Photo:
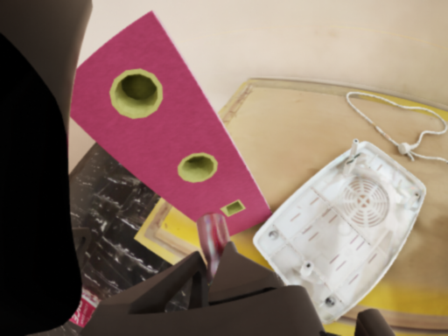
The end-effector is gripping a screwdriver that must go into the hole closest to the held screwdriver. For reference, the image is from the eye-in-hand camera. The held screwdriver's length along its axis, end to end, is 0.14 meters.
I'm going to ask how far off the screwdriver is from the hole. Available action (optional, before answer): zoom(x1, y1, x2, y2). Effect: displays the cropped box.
zoom(130, 120, 310, 300)
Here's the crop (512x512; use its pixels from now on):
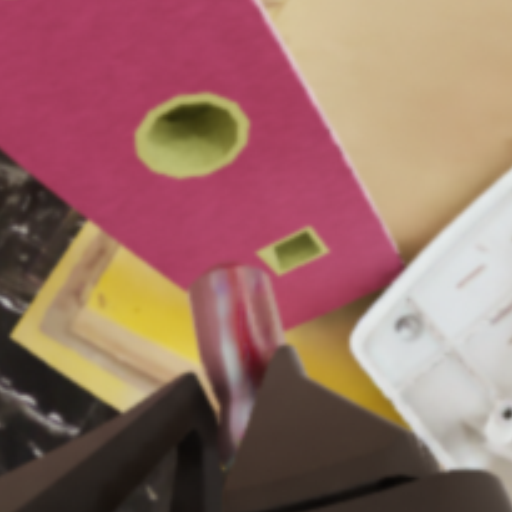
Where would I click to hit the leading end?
(225, 272)
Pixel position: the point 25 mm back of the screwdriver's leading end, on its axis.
(245, 364)
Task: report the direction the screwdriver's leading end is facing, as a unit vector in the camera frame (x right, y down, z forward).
[-0.22, -0.75, 0.62]
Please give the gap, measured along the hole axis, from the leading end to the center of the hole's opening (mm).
35.5 mm
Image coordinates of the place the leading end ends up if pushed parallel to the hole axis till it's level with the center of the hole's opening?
(199, 171)
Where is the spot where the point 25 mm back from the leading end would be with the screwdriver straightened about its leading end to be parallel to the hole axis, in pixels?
(248, 360)
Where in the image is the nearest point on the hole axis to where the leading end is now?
(218, 242)
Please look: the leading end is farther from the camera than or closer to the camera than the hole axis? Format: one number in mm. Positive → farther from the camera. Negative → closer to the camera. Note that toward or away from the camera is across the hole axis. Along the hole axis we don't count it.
14.0
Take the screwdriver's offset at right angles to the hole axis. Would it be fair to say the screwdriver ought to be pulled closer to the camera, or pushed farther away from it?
pulled
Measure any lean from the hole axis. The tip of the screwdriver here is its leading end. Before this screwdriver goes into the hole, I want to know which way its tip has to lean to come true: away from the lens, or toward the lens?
Away from the lens
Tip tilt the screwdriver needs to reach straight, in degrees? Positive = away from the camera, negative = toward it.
+5°
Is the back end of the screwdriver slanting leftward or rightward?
It slants leftward.
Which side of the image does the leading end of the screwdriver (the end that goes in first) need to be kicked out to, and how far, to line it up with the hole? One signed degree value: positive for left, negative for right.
2°
